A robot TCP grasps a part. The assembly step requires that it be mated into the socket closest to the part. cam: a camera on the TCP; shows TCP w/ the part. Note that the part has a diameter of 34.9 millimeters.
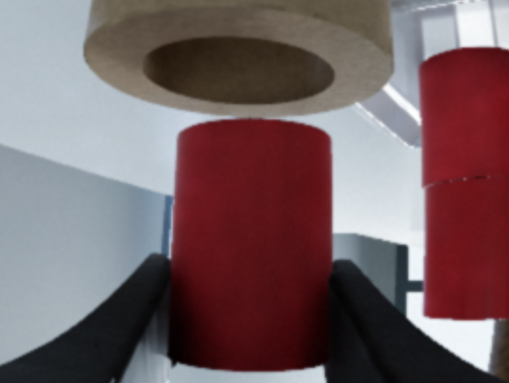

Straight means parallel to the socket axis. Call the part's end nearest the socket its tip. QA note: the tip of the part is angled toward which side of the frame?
Left
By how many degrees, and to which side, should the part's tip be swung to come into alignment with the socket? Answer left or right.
2 degrees, right
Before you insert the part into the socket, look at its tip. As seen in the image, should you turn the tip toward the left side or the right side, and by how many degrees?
The right side, 2 degrees
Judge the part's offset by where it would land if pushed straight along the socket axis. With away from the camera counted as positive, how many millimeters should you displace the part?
-12.8 mm
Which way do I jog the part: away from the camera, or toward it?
toward
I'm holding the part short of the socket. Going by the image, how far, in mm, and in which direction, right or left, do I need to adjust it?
4.3 mm, left
